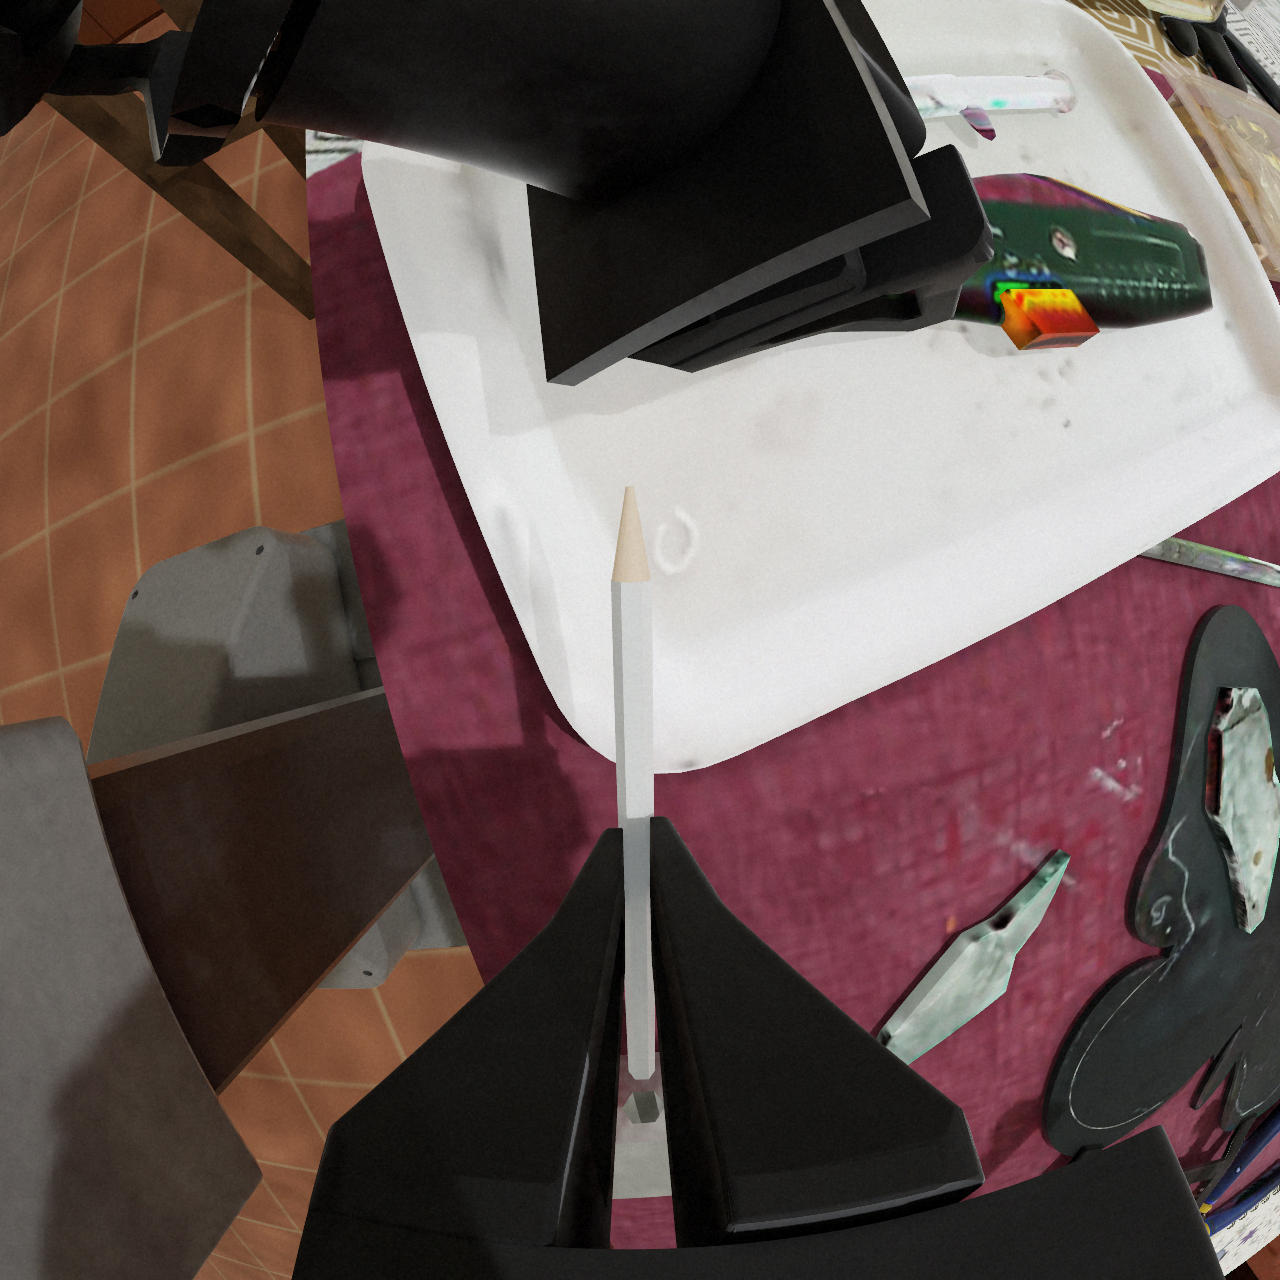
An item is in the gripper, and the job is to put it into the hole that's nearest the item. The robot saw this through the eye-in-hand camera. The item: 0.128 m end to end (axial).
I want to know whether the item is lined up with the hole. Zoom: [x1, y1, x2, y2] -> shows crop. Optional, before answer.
[560, 950, 750, 1140]
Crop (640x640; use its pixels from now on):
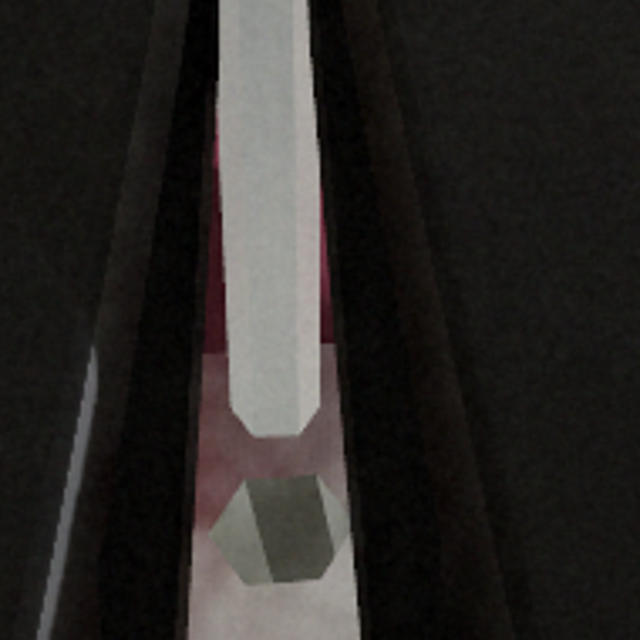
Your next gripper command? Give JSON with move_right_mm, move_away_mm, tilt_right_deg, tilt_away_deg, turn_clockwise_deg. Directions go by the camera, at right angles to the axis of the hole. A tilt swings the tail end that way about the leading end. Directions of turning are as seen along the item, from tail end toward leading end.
{"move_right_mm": -1.7, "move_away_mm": -6.7, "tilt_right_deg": -7, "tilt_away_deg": 0, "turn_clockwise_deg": 0}
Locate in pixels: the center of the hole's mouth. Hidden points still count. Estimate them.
(281, 529)
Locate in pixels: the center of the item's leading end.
(275, 406)
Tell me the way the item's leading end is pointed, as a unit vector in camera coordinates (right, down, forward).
[0.02, 0.97, 0.26]
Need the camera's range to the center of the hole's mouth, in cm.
16.3 cm
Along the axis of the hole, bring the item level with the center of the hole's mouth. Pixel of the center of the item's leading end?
(287, 453)
